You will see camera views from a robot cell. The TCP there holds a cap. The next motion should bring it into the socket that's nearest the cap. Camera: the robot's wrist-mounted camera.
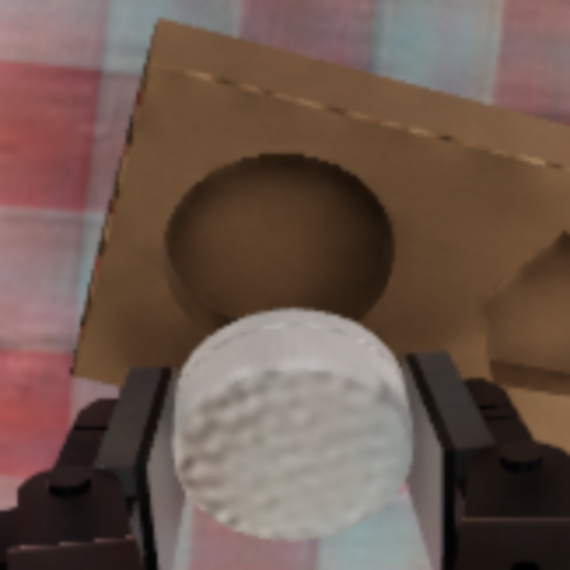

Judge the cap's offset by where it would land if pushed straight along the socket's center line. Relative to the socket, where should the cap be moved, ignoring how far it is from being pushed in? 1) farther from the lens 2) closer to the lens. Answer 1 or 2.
2
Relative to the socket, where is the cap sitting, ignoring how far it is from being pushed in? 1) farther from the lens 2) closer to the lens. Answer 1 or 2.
1
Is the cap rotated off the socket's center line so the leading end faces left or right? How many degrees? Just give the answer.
right, 1 degree
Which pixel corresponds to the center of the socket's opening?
(278, 258)
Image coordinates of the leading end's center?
(291, 404)
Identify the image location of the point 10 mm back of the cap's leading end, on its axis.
(293, 445)
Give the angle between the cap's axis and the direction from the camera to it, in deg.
38 degrees
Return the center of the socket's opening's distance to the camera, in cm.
17.1 cm
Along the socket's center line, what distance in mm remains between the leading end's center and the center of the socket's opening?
20.9 mm
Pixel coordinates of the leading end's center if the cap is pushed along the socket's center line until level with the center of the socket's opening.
(284, 326)
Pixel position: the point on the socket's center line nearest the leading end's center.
(285, 332)
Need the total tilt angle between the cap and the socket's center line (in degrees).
2 degrees
